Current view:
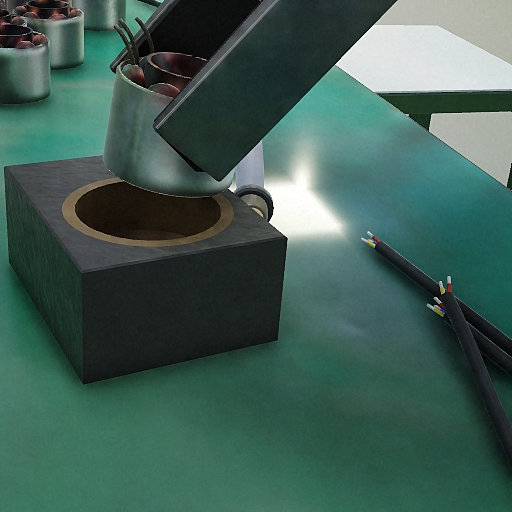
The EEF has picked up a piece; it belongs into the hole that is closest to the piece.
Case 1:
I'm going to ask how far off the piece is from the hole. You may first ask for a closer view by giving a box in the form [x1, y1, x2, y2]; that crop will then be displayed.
[30, 30, 330, 330]
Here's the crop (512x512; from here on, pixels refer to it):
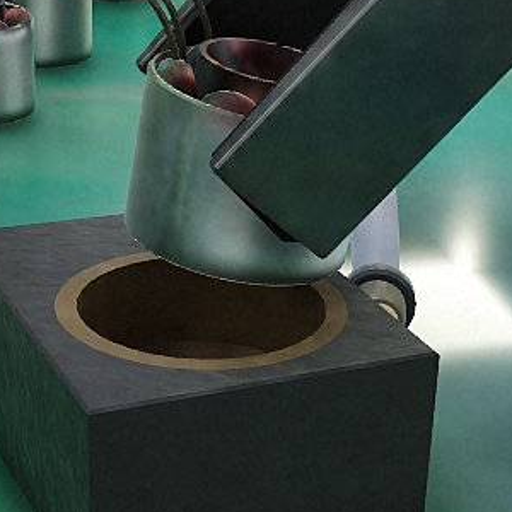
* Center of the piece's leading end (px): (235,237)
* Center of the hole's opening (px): (202,304)
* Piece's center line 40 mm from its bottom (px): (272,46)
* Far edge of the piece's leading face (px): (235,196)
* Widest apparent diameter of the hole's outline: 250 px
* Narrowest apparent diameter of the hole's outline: 102 px
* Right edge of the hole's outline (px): (326,308)
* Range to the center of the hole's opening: 31.5 cm
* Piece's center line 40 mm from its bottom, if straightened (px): (241,41)
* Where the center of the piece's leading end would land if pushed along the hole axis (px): (233,287)
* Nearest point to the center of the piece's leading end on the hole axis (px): (203,253)
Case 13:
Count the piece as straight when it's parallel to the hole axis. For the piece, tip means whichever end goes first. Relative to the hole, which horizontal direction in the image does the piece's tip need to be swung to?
Right
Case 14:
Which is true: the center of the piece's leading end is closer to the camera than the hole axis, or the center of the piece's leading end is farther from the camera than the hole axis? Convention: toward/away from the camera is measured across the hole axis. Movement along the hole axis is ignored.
Farther
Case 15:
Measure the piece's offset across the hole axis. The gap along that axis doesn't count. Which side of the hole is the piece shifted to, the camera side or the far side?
The far side, 9.1 mm.
